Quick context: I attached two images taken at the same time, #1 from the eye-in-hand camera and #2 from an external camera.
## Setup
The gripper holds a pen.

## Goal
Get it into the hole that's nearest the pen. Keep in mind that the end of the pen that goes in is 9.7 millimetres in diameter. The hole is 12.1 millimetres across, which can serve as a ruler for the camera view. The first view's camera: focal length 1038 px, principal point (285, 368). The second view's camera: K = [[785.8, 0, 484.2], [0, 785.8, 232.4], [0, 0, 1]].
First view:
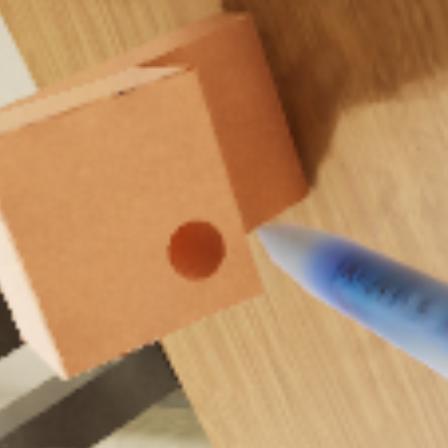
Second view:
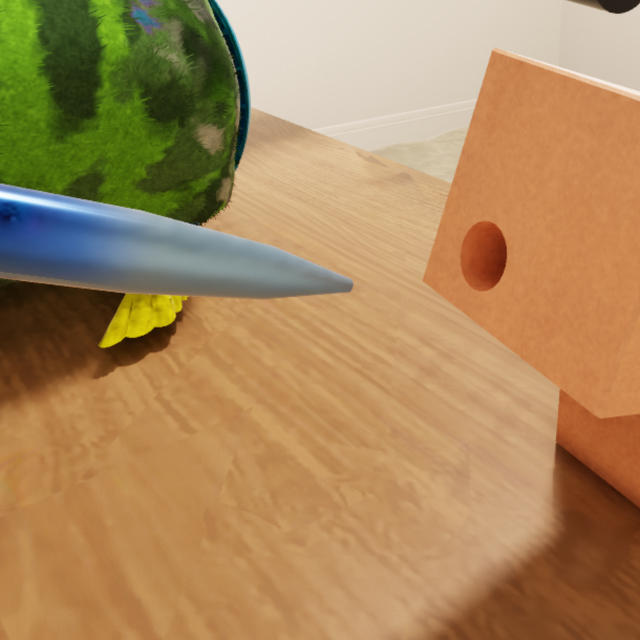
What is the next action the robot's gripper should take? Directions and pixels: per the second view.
Swing the pen's tail end 6° down in the image, pivoting on its leading end. Shift the pen 6 mm up in the image and 5 mm farther from the camera. Then slide it straight in.
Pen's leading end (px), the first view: (262, 231)
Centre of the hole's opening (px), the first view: (196, 250)
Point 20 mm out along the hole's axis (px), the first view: (235, 265)
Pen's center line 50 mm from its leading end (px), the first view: (385, 295)
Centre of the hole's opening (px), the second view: (482, 256)
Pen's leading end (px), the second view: (349, 285)
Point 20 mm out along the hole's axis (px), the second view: (385, 249)
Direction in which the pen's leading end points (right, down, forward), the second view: [0.73, 0.17, 0.67]
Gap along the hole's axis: 29 mm
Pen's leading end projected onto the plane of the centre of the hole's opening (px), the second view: (500, 290)
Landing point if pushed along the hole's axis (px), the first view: (202, 213)
